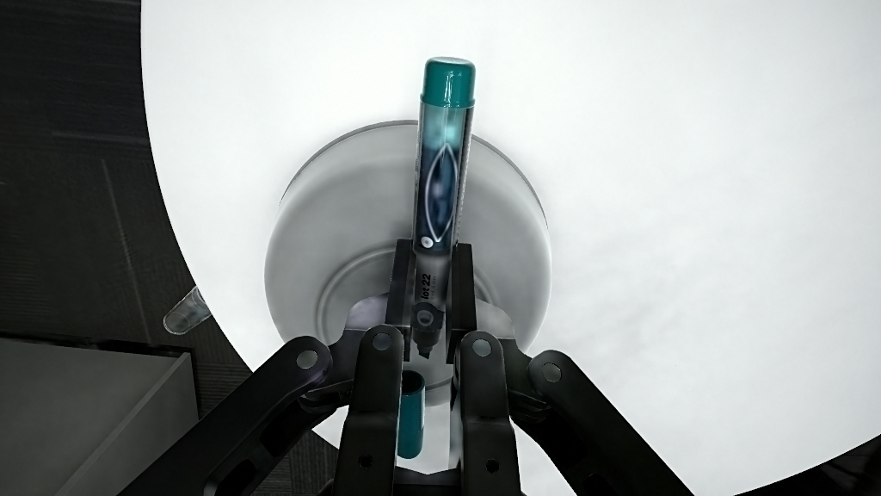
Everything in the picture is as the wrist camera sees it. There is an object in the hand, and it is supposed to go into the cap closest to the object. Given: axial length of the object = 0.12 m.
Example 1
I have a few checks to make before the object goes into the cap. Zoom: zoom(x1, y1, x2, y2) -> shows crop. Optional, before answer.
zoom(370, 280, 500, 410)
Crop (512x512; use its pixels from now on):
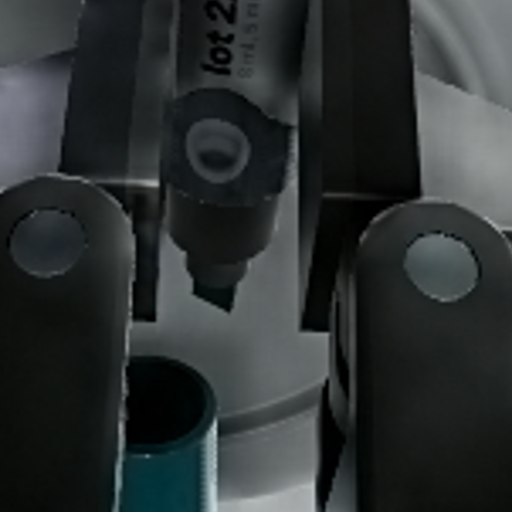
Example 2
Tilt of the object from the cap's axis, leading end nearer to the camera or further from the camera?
further
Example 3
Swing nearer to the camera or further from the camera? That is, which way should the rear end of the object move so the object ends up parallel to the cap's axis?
further
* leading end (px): (220, 299)
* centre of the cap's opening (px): (148, 401)
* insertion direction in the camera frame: [-0.08, 0.92, 0.39]
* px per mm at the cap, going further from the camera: 6.1
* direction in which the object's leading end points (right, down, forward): [-0.08, 0.81, 0.57]
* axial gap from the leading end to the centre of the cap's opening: 1.57 cm
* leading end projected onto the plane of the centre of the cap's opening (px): (211, 407)
